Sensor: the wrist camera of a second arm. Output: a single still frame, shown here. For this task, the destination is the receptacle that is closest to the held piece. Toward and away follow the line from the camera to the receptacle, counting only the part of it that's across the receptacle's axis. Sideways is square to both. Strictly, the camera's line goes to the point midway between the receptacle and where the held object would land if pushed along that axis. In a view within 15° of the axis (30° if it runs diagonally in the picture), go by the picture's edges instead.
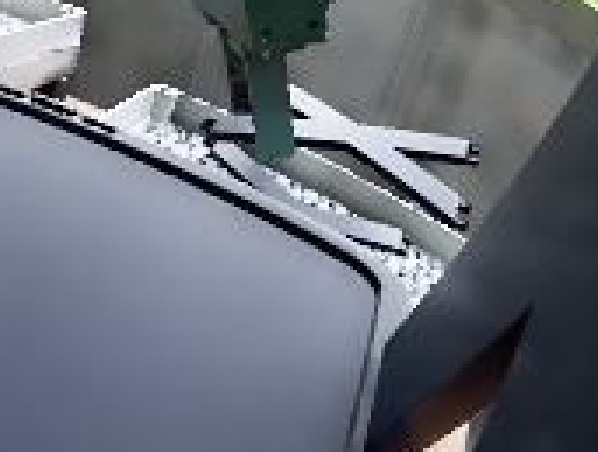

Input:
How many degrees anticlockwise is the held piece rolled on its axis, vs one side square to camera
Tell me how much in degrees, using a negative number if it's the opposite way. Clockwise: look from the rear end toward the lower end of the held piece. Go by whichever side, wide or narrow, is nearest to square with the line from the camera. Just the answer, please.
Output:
-7
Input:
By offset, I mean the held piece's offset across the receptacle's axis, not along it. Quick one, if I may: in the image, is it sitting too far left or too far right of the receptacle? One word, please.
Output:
right
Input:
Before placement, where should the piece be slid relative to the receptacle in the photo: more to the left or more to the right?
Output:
It should be slid more to the left.
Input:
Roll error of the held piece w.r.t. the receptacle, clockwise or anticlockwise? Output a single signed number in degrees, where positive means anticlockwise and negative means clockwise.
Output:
-3
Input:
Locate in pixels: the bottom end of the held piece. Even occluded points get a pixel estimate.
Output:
(350, 142)
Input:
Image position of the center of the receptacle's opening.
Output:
(308, 192)
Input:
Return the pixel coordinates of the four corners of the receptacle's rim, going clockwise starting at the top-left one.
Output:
(77, 135), (159, 84), (484, 254), (487, 359)
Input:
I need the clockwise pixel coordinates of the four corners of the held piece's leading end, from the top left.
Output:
(192, 138), (259, 78), (478, 153), (464, 237)
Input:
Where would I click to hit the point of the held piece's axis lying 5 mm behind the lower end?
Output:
(351, 135)
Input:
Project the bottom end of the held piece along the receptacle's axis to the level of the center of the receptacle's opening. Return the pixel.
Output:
(327, 199)
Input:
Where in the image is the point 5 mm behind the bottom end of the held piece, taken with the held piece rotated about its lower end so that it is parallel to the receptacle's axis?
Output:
(352, 136)
